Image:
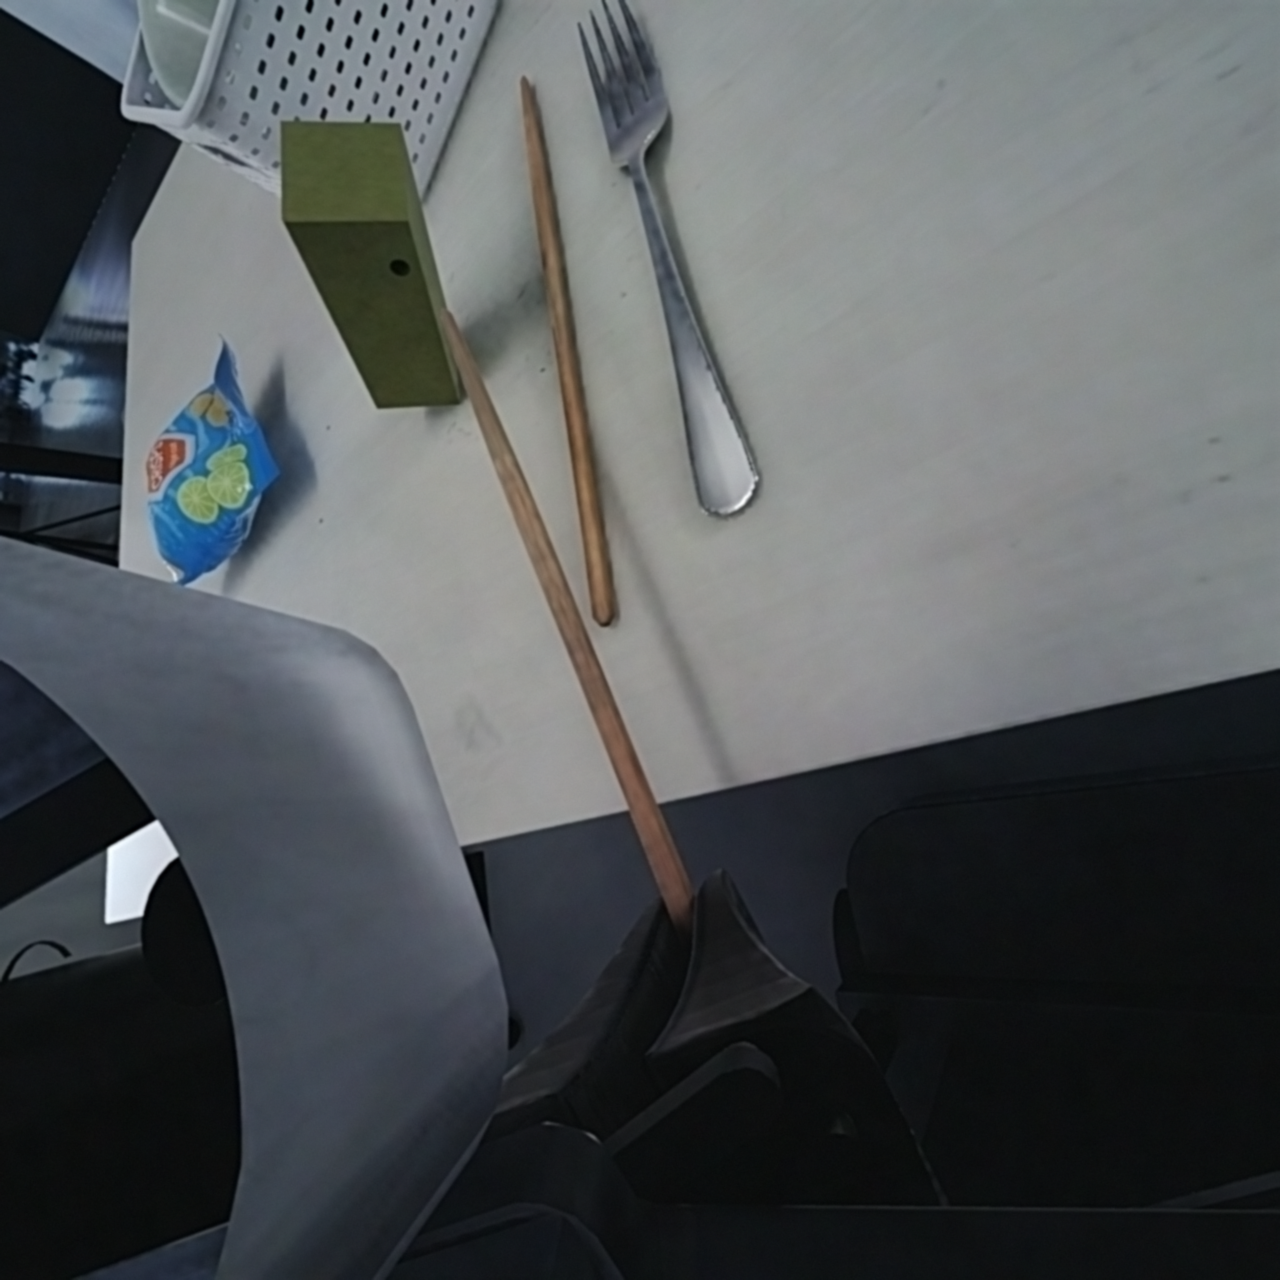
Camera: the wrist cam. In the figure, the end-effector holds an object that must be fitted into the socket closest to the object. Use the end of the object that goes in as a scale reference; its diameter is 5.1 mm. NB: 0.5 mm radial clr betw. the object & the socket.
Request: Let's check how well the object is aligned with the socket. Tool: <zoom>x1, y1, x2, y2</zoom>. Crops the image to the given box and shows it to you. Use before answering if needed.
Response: <zoom>320, 210, 510, 400</zoom>
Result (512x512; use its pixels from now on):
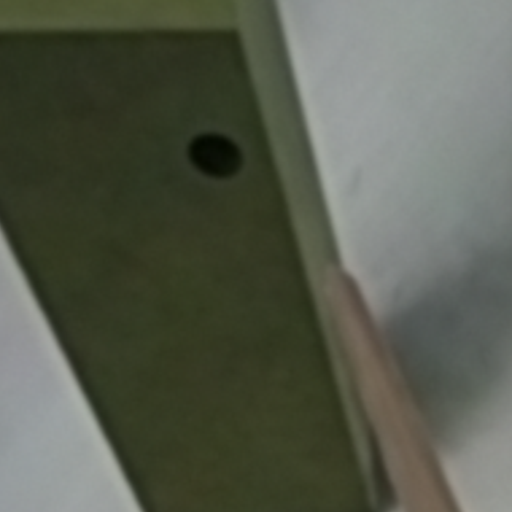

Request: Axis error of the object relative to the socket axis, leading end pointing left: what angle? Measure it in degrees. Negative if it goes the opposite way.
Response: 12

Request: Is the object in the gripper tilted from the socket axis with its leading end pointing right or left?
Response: left

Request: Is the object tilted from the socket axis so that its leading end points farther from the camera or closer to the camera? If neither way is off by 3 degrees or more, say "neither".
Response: farther

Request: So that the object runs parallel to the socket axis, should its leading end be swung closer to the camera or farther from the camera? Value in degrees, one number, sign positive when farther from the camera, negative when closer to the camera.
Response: -9
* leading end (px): (334, 267)
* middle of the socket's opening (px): (216, 156)
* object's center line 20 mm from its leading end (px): (383, 390)
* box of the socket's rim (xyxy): [188, 133, 243, 178]
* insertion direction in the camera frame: [-0.15, -0.96, 0.23]
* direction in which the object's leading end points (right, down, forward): [-0.38, -0.87, 0.31]
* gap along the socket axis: 17.5 mm
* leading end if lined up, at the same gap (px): (224, 277)
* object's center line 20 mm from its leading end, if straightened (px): (347, 412)
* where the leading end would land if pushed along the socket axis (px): (323, 147)
